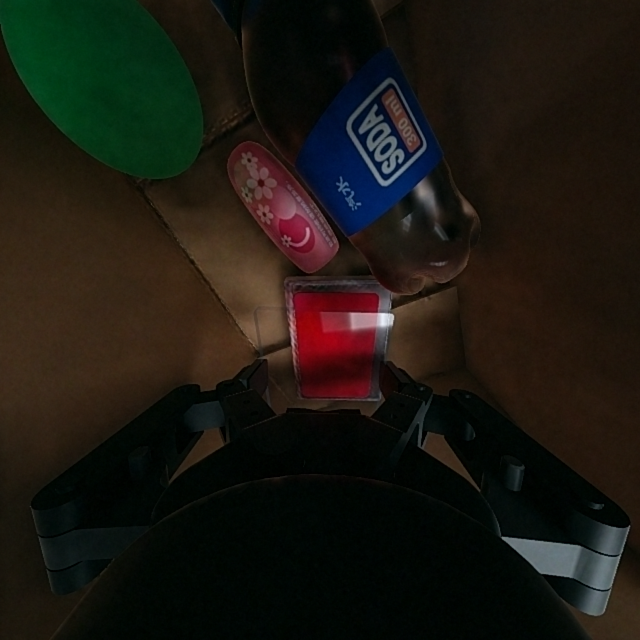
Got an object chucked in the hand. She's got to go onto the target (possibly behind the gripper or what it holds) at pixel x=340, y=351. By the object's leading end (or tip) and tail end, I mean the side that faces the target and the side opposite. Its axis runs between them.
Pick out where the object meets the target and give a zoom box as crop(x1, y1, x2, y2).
crop(230, 250, 490, 510)
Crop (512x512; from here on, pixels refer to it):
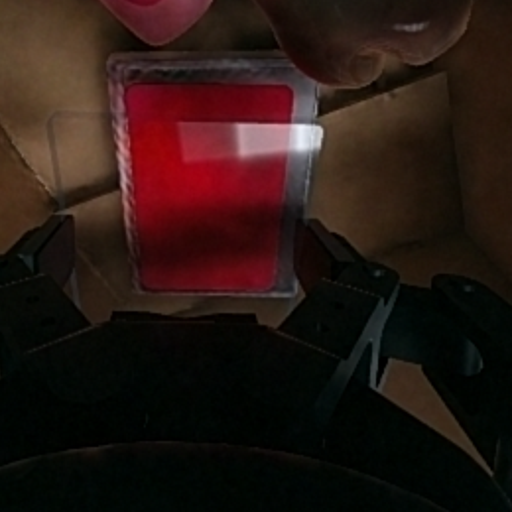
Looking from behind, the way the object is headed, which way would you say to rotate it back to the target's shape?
Counterclockwise.
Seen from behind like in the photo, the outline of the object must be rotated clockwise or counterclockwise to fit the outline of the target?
counterclockwise
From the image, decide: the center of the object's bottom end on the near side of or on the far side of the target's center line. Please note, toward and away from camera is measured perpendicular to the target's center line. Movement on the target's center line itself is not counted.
far side
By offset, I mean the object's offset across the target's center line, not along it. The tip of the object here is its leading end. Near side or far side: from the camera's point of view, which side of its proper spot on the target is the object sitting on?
Far side
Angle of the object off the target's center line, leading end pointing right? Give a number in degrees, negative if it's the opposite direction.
0
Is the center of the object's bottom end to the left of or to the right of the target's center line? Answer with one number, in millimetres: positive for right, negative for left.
-13.7
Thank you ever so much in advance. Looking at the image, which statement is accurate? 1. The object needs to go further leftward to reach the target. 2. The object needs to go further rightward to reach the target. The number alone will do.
2
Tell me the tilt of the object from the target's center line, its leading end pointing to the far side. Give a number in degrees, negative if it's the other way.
0
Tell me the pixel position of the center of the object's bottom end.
(186, 268)
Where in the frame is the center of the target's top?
(217, 199)
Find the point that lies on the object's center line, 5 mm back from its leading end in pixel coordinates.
(186, 278)
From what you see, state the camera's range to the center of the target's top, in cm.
18.1 cm
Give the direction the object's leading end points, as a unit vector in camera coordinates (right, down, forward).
[0.02, -0.46, 0.89]
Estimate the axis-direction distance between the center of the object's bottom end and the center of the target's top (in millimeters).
33.7
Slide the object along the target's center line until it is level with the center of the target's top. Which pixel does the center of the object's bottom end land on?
(186, 211)
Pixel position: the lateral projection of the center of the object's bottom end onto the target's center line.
(222, 255)
